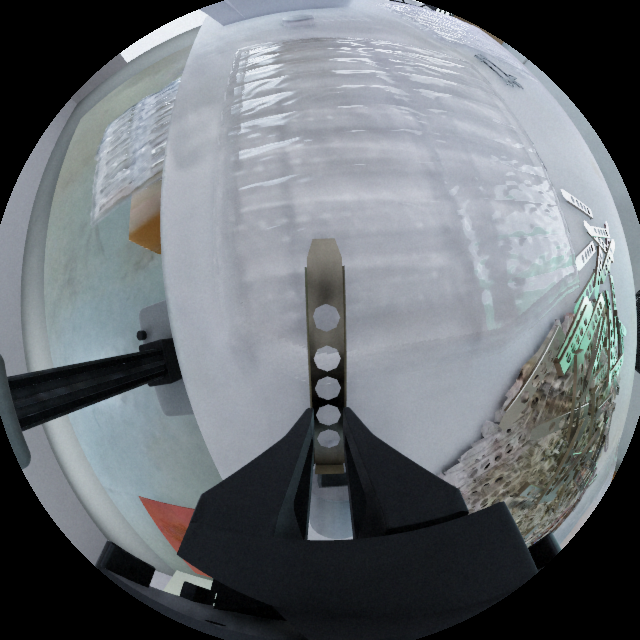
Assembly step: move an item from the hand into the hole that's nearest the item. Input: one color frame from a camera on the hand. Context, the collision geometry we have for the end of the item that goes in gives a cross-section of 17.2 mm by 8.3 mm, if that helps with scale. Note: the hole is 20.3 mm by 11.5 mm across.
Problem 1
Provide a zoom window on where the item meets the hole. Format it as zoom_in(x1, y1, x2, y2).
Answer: zoom_in(250, 370, 420, 540)
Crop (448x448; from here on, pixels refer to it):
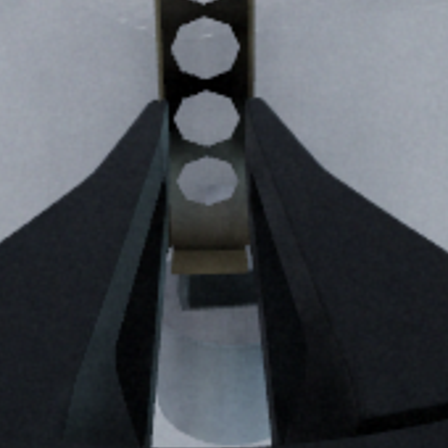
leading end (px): [209, 261]
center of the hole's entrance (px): [233, 288]
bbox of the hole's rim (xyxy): [184, 268, 286, 307]
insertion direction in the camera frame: [0.04, 1.00, 0.01]
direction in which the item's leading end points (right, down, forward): [0.03, 0.99, 0.13]
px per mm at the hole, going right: 4.8
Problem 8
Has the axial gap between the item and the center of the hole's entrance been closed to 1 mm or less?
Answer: no
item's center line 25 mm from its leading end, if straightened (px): [206, 162]
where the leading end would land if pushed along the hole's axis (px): [210, 280]
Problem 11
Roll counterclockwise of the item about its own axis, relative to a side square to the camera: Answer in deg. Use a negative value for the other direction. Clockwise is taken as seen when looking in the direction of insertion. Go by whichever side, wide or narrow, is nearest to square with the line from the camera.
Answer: 0
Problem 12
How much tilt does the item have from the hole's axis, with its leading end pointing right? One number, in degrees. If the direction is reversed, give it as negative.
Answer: -1
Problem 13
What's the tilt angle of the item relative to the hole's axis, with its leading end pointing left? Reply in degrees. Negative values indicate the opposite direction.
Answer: 1
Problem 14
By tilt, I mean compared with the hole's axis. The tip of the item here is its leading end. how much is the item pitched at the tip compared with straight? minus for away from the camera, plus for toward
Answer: -7°
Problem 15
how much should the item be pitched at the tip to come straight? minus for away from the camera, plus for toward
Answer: +7°
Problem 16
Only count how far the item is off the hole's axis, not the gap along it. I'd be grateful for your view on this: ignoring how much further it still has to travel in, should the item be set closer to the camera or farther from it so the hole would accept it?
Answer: closer
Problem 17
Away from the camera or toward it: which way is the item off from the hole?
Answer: away
